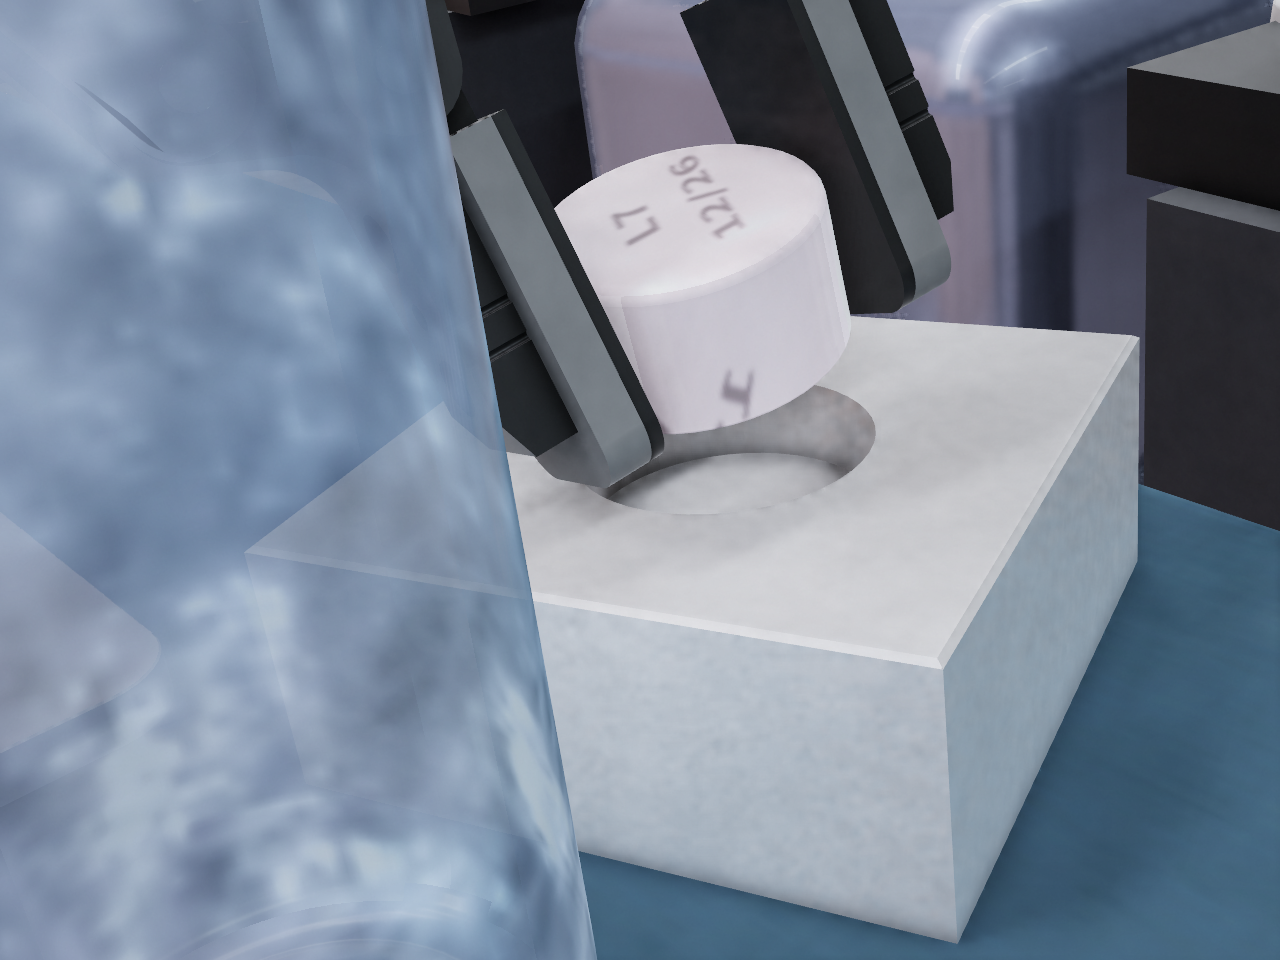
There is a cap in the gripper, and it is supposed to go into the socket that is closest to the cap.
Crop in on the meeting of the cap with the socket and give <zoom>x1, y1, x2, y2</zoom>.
<zoom>310, 60, 940, 690</zoom>
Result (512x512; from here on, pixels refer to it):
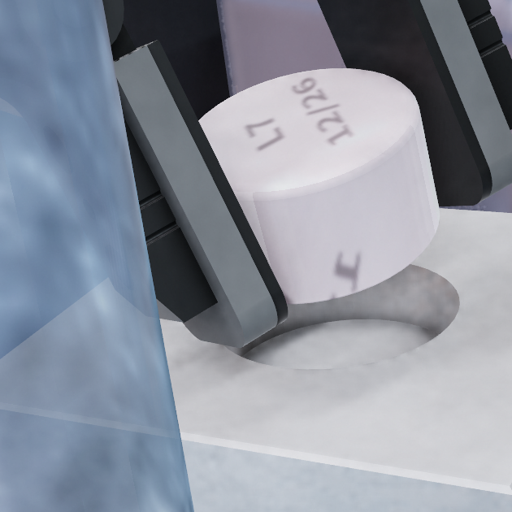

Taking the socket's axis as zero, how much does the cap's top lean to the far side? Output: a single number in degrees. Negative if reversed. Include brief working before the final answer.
If it were straight, the cap would be seen about 68° from end-on
It's seen about 58° from end-on
Its top leans 68 - 58 = 10° to the near side, so its lower end points to the far side
Final answer: -10

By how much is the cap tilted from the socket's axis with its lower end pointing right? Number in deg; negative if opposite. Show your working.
Lower end at (322, 233)
10 mm back along its center line: (307, 171)
If it were straight, that would be at (314, 164)
The difference has a component of 8.2 px left
At about 7.56 px/mm, that's 8.2 / 7.56 = 1.1 mm
Its top leans asin(1.1 / 10) = 6° that way, so its lower end points right
Final answer: 6

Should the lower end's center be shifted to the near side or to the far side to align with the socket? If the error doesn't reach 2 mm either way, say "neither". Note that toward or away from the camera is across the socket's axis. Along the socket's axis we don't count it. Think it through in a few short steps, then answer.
Lower end at (322, 233), socket at (336, 310)
Gap along the axis ≈ 13.6 mm
Pushed straight in, it lands at (333, 323)
Its miss has a component of 12.6 px to the near side
Scale that way ≈ 3.08 px/mm
Offset = 12.6 / 3.08 = 4.1 mm
Final answer: Far side
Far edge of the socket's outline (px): (330, 261)
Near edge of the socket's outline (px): (342, 367)
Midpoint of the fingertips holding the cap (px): (335, 214)
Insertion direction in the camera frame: [0.13, 0.89, 0.45]
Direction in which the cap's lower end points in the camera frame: [0.23, 0.78, 0.58]
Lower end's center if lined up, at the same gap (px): (326, 222)
